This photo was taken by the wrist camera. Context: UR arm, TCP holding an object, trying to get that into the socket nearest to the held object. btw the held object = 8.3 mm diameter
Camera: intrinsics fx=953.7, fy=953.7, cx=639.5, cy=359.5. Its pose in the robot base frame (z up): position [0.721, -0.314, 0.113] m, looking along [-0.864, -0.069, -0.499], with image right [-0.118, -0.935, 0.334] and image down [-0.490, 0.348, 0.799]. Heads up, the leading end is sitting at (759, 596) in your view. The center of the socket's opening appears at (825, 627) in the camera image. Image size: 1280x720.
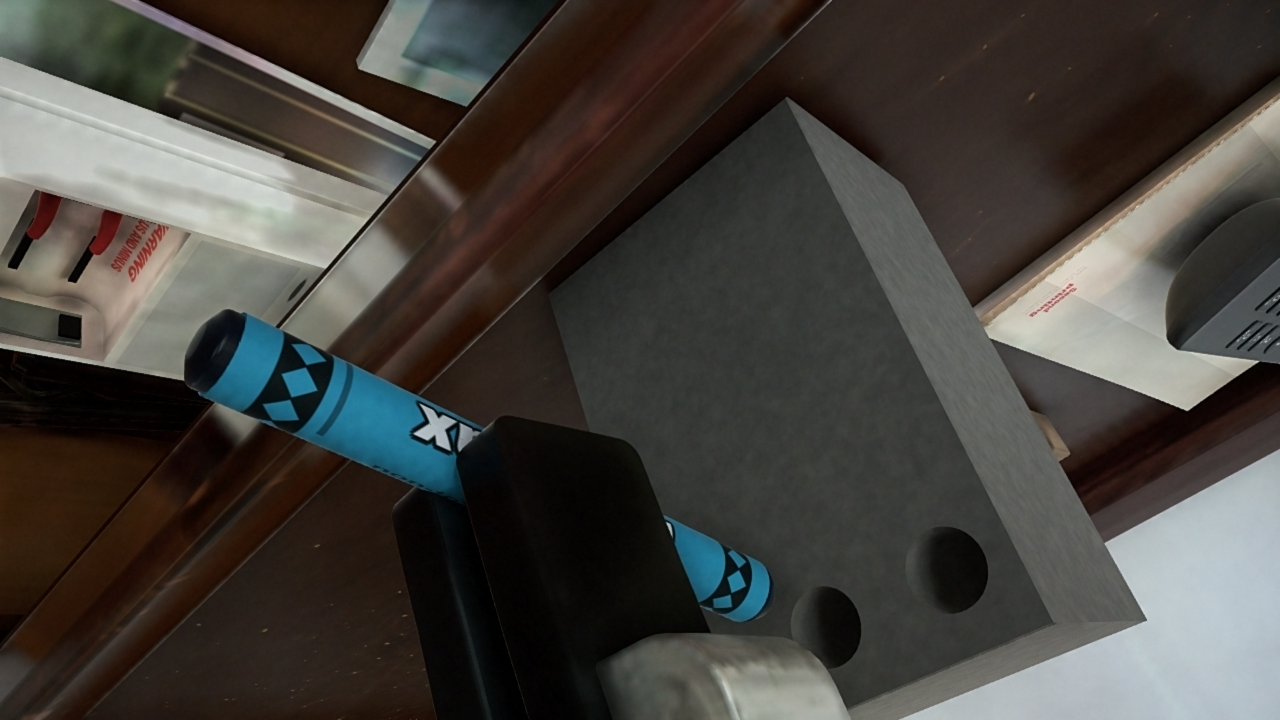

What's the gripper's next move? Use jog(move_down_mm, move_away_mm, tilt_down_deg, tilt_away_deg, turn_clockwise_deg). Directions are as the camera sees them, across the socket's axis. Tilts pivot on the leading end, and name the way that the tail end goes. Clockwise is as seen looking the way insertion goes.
jog(4.1, 0.5, 16, -8, 0)
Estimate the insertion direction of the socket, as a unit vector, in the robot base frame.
[-0.81, -0.58, 0.00]
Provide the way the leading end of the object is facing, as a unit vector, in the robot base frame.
[-0.77, -0.56, 0.30]
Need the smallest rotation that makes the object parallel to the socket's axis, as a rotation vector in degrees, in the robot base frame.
[10, -14, 0]
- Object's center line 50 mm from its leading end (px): (449, 456)
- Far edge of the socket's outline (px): (790, 626)
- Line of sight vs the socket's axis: 29°
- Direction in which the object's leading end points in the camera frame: [0.71, 0.43, 0.55]
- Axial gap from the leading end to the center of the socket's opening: 17.8 mm
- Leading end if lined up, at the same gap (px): (758, 628)
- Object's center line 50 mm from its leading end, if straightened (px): (467, 591)
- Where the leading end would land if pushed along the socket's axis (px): (826, 598)
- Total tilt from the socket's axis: 18°
